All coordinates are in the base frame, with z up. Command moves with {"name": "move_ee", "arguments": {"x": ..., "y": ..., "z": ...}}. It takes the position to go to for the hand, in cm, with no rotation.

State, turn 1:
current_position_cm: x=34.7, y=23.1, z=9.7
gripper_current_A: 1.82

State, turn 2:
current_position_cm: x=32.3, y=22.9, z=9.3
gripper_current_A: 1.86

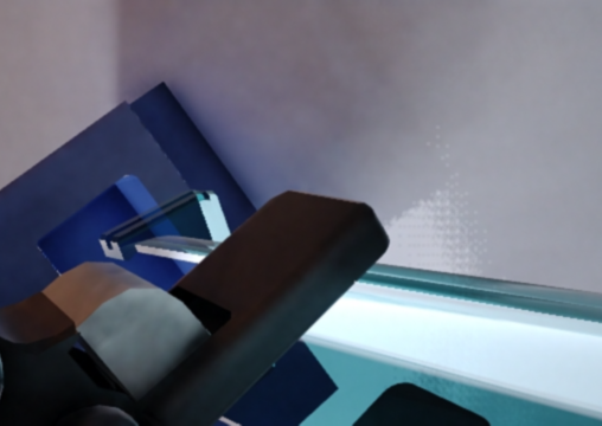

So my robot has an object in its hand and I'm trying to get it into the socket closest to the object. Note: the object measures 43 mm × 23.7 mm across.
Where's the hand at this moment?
x=32.3, y=22.9, z=9.3

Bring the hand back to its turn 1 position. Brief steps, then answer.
Now at x=32.3, y=22.9, z=9.3
Move by x=2.4, y=0.2, z=0.4
x: 32.3 + 2.4 = 34.7
y: 22.9 + 0.2 = 23.1
z: 9.3 + 0.4 = 9.7
=> {"name": "move_ee", "arguments": {"x": 34.7, "y": 23.1, "z": 9.7}}

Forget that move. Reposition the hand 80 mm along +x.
{"name": "move_ee", "arguments": {"x": 40.3, "y": 22.9, "z": 9.3}}
